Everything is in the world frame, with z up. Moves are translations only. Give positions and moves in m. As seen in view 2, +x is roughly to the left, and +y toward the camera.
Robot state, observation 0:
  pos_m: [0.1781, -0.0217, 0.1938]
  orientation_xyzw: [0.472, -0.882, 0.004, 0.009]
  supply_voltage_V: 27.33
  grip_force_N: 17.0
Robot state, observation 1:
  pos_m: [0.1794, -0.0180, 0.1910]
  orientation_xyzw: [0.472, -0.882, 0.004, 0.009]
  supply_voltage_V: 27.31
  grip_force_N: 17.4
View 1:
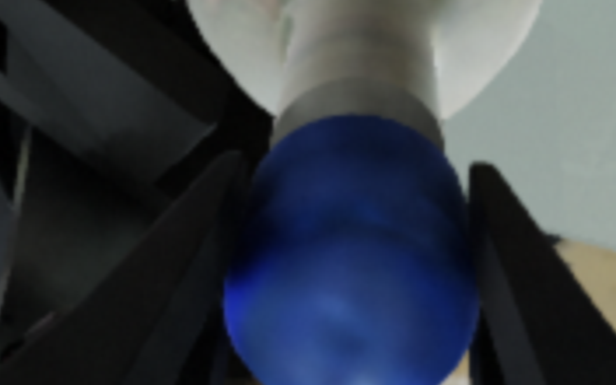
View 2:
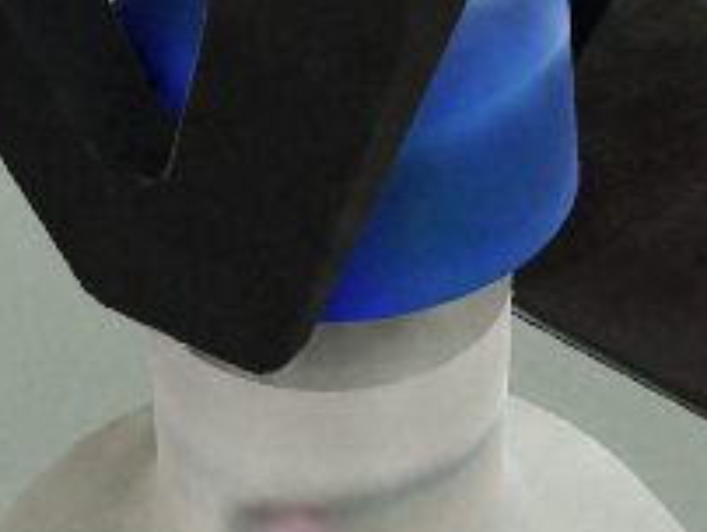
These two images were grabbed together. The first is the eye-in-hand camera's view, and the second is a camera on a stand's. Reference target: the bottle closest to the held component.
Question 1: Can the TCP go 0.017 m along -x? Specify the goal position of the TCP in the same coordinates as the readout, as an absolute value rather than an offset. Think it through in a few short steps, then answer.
Now at [0.1794, -0.0180, 0.1910]
Move by [-0.0170, 0.0000, 0.0000]
x: 0.1794 - 0.0170 = 0.1624
y: -0.0180 + 0.0000 = -0.0180
z: 0.1910 + 0.0000 = 0.1910
Final answer: [0.1624, -0.0180, 0.1910]
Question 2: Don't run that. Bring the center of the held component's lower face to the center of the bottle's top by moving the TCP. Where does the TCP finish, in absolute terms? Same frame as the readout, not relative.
[0.1813, -0.0191, 0.1831]
